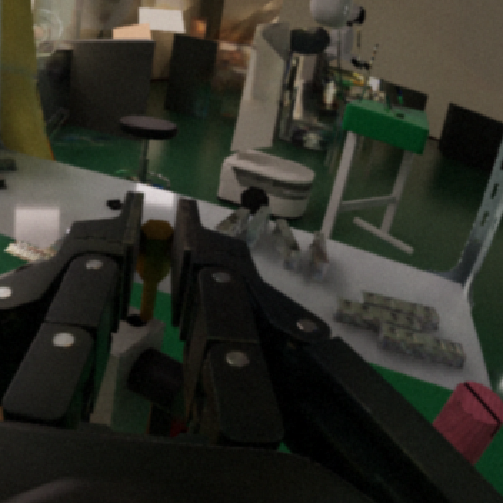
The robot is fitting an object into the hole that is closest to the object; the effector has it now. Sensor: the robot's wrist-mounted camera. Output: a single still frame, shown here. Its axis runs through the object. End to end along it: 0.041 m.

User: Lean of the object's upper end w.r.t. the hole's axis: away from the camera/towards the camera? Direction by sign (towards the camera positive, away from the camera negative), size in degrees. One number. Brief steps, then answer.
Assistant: Leading end at (146, 317)
30 mm back along its center line: (154, 255)
If it were straight, that would be at (157, 244)
The difference has a component of 9.5 px towards the camera
At about 1.34 px/mm, that's 9.5 / 1.34 = 7.1 mm
Its upper end leans asin(7.1 / 30) = 14° that way, so its leading end points away from the camera
Answer: 14

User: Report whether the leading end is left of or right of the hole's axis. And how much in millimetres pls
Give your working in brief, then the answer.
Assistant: Leading end at (146, 317), hole at (136, 320)
Gap along the axis ≈ 0.9 mm
Pushed straight in, it lands at (145, 319)
Its miss has a component of 8.9 px right
Scale that way ≈ 2.73 px/mm
Offset = 8.9 / 2.73 = 3.3 mm
Answer: right, 3.3 mm
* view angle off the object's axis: 42°
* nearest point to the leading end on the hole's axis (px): (137, 318)
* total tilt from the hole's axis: 14°
